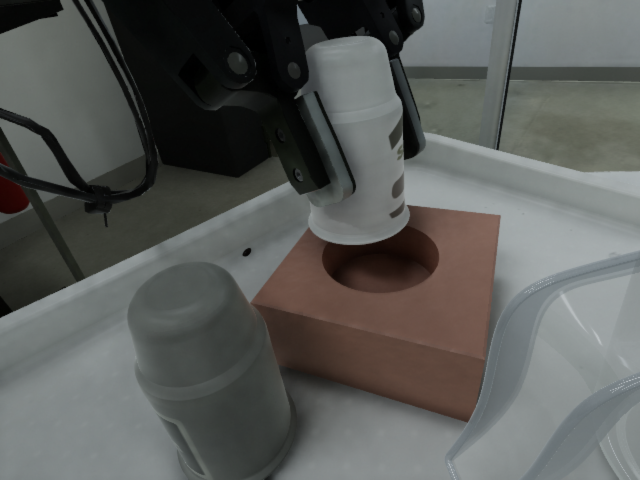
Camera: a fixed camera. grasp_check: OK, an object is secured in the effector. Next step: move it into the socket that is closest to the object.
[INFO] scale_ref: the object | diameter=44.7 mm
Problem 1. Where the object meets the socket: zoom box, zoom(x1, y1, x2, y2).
zoom(170, 0, 560, 390)
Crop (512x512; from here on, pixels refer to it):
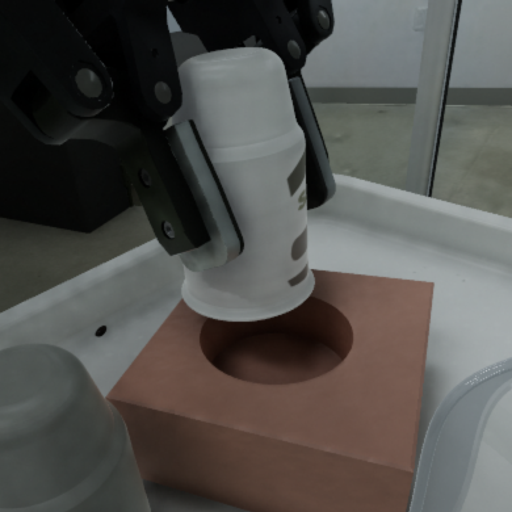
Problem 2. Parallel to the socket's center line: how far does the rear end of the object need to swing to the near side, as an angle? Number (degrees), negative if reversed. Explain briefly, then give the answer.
Bottom at (247, 288)
50 mm back along its center line: (234, 139)
If it were straight, that would be at (237, 139)
The difference has a component of 1.0 px to the far side
At about 1.04 px/mm, that's 1.0 / 1.04 = 1.0 mm
Its rear end leans asin(1.0 / 50) = 1° that way, so its bottom points to the near side
=> 1
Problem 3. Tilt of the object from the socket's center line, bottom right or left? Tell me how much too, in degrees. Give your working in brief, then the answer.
Bottom at (247, 288)
50 mm back along its center line: (234, 139)
If it were straight, that would be at (237, 139)
The difference has a component of 3.8 px left
At about 3.51 px/mm, that's 3.8 / 3.51 = 1.1 mm
Its rear end leans asin(1.1 / 50) = 1° that way, so its bottom points right
=> Right, 1 deg
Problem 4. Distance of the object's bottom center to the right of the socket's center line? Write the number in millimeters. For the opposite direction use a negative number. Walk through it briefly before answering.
Bottom at (247, 288), socket at (274, 332)
Gap along the axis ≈ 8.5 mm
Pushed straight in, it lands at (248, 308)
Its miss has a component of 24.6 px left
Scale that way ≈ 2.98 px/mm
Offset = 24.6 / 2.98 = 8.3 mm
=> -8.3
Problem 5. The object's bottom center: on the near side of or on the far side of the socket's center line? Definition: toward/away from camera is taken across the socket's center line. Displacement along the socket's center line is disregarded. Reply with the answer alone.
Far side
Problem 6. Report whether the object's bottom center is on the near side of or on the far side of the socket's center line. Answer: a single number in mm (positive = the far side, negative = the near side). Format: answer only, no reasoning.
14.4
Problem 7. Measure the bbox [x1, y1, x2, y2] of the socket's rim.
[200, 291, 352, 384]
